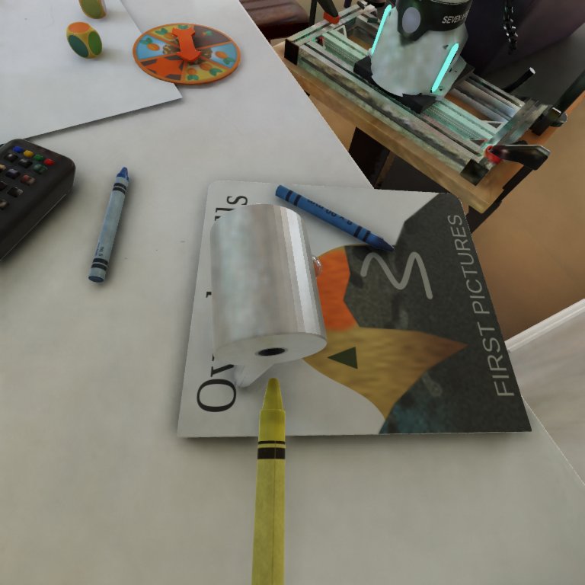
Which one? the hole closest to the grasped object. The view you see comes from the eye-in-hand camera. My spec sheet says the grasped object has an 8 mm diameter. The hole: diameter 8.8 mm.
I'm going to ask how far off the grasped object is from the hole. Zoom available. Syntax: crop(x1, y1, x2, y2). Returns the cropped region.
crop(170, 340, 330, 500)
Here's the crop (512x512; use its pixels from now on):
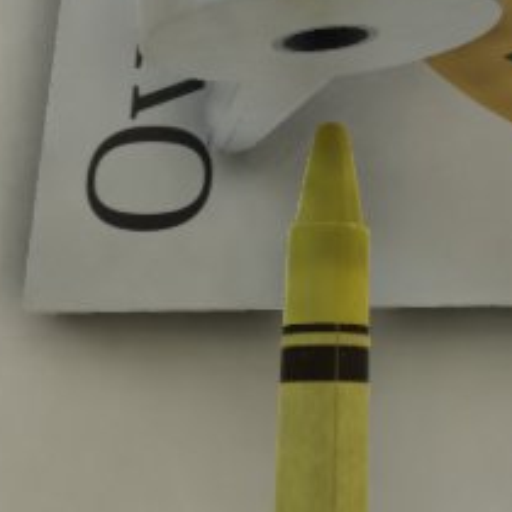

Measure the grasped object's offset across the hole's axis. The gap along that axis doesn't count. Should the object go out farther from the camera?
No

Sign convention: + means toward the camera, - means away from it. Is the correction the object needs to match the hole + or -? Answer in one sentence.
The correction is +.

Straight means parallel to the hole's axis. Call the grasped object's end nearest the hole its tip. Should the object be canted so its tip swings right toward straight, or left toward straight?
Left

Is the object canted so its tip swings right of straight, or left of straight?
Right

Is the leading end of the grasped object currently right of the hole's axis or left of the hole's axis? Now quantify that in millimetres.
left, 0.2 mm

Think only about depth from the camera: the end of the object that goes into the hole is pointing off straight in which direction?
Away from the camera

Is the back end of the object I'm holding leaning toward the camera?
Yes.

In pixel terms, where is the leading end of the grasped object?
(331, 122)

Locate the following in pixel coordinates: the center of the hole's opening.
(325, 39)

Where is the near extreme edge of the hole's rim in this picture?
(324, 28)

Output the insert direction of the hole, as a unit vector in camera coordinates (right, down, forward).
[-0.13, -0.90, 0.41]

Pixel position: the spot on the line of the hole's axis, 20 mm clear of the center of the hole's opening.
(348, 251)

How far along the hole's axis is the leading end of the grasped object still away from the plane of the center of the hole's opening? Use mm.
7.5 mm

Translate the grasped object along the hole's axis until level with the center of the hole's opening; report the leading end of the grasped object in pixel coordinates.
(324, 49)
